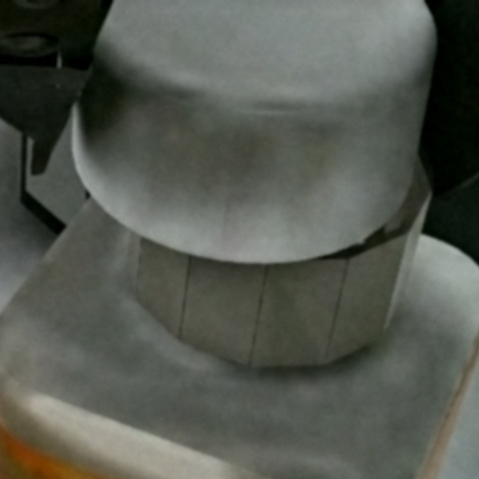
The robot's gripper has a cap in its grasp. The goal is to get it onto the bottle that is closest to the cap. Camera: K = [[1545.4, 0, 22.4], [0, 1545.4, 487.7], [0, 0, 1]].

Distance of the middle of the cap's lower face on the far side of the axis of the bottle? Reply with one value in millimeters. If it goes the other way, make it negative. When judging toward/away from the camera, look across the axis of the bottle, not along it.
-2.0
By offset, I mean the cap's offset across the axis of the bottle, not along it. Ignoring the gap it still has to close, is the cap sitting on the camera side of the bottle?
Yes
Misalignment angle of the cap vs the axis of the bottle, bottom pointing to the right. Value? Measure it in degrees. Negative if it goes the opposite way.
+0.2
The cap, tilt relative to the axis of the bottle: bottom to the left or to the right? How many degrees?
right, 0.2°
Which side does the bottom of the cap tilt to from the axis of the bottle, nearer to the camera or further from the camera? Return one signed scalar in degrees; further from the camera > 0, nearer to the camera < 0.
+0.3
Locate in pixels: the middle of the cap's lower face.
(240, 160)
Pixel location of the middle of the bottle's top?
(282, 169)
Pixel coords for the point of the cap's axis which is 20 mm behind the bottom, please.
(261, 16)
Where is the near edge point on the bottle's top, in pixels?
(269, 260)
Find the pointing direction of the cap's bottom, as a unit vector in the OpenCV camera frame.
[-0.02, 0.67, 0.74]
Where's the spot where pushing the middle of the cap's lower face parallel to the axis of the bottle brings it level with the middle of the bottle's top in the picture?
(238, 172)
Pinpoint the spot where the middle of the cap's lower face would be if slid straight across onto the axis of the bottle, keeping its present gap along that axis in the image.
(285, 157)
